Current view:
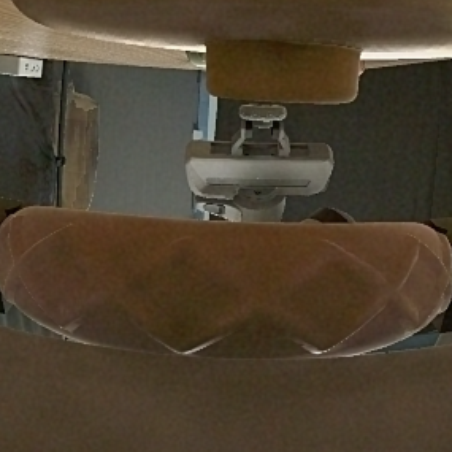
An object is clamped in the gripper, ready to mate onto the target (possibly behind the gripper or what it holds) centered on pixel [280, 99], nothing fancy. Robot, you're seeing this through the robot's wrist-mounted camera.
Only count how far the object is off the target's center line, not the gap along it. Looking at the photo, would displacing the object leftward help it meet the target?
No

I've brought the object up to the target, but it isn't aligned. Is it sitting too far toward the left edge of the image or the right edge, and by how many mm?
The left edge, 8 mm

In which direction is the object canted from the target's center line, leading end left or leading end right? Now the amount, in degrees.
Left, 1°

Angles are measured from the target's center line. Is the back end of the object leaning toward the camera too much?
Yes

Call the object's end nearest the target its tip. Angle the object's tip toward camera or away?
toward
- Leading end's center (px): (225, 226)
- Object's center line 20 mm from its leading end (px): (221, 336)
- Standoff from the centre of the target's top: 23 mm
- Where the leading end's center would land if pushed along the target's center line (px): (231, 97)
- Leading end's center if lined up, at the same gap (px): (273, 228)
